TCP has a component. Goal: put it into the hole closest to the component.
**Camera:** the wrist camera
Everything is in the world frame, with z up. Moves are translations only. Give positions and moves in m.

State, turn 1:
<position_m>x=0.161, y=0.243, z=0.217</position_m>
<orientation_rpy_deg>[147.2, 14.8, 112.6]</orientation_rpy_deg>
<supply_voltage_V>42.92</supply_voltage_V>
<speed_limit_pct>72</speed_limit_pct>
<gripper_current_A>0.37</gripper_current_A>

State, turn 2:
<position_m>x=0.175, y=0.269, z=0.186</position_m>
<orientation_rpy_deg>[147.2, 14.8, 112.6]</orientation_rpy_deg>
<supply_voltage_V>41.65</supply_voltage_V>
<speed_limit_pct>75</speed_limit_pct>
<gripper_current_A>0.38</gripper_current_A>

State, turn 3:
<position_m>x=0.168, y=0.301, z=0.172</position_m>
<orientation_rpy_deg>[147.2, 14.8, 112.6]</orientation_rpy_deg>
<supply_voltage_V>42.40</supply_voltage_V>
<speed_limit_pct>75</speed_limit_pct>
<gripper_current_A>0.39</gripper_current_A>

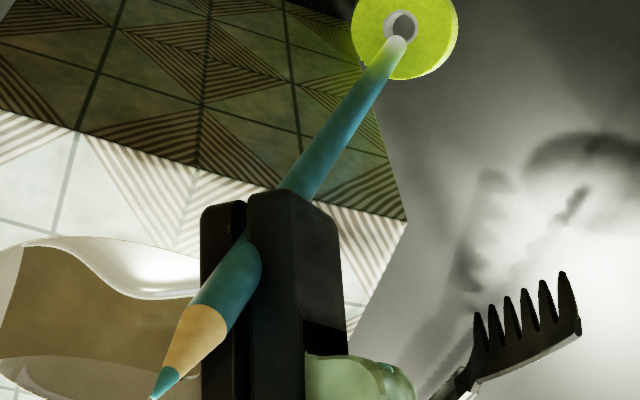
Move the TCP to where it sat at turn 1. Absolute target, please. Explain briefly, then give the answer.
Now at x=0.168, y=0.301, z=0.172
Move by x=-0.007, y=-0.058, z=0.045
x: 0.168 - 0.007 = 0.161
y: 0.301 - 0.058 = 0.243
z: 0.172 + 0.045 = 0.217
Final answer: x=0.161, y=0.243, z=0.217
